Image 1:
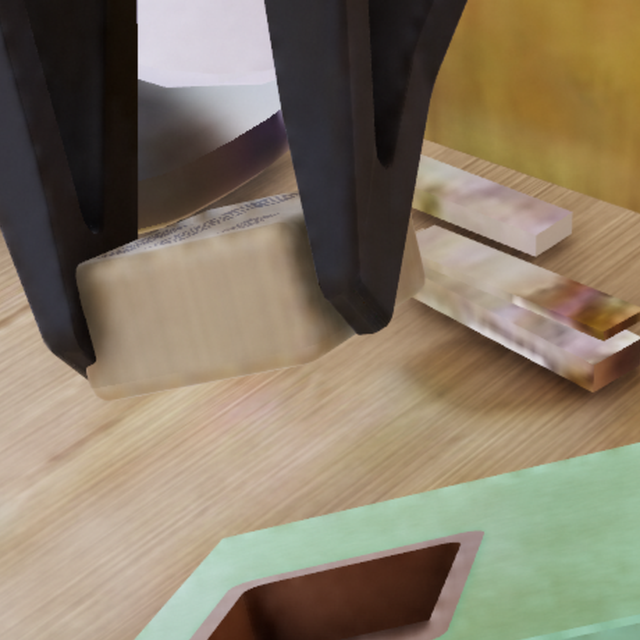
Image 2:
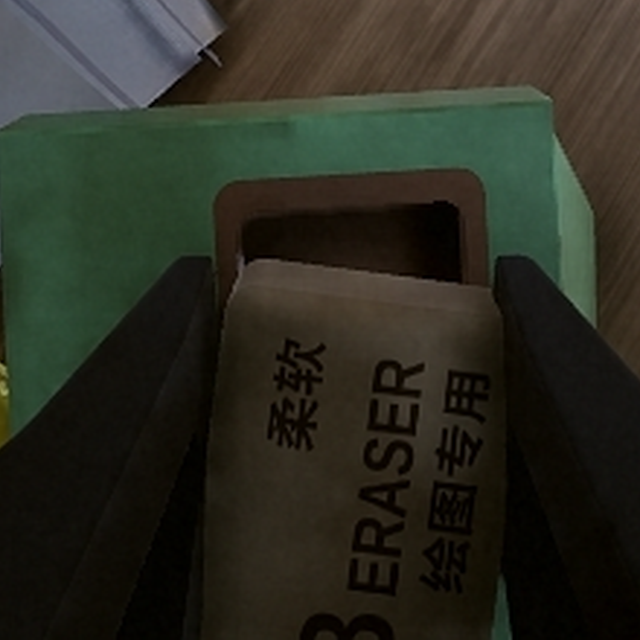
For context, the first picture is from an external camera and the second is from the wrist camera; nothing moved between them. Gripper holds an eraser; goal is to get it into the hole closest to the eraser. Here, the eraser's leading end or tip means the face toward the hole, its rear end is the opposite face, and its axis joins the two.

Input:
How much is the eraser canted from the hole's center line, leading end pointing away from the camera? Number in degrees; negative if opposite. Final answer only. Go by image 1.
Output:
+2
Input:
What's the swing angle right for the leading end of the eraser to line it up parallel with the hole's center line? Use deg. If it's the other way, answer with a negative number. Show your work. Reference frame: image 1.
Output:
Leading end at (270, 344)
10 mm back along its center line: (247, 251)
If it were straight, that would be at (245, 251)
The difference has a component of 1.9 px right
At about 9.72 px/mm, that's 1.9 / 9.72 = 0.2 mm
Its rear end leans asin(0.2 / 10) = 1° that way, so its leading end points left
Answer: +1
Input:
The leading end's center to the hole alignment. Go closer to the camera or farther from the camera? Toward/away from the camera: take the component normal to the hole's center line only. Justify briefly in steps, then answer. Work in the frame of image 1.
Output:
Image 1: leading end at (270, 344), hole at (326, 608)
Image 2: leading end at (350, 483), hole at (359, 384)
Let g be the gap along the axis, d the offset away from image 1's camera, and s the offset to the right in image 1
s ≈ 1.5 mm
In image 1 it looks 27.7 mm out along the axis: 0.98 g + 0.21 d = 27.7
In image 2 it looks 8.4 mm out along the axis: 0.31 g + 0.93 d + 0.17 s = 8.4
Solving: g = 28.4 mm, d = -0.7 mm
Answer: farther
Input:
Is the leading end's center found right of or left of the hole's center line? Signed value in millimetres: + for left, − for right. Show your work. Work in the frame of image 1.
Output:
Leading end at (270, 344), hole at (326, 608)
Gap along the axis ≈ 28.5 mm
Pushed straight in, it lands at (340, 606)
Its miss has a component of 14.1 px right
Scale that way ≈ 9.53 px/mm
Offset = 14.1 / 9.53 = 1.5 mm
Answer: -1.5
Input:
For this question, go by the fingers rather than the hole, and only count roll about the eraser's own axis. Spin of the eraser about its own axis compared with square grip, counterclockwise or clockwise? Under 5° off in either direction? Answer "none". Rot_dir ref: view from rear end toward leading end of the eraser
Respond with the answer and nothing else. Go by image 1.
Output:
clockwise
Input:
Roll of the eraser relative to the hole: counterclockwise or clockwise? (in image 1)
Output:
clockwise
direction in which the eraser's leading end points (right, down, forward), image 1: [0.24, 0.96, 0.15]
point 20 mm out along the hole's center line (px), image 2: (365, 452)
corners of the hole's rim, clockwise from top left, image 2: (235, 213), (464, 200), (484, 554), (254, 569)
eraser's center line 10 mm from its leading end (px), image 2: (349, 529)
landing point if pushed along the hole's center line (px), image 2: (344, 380)
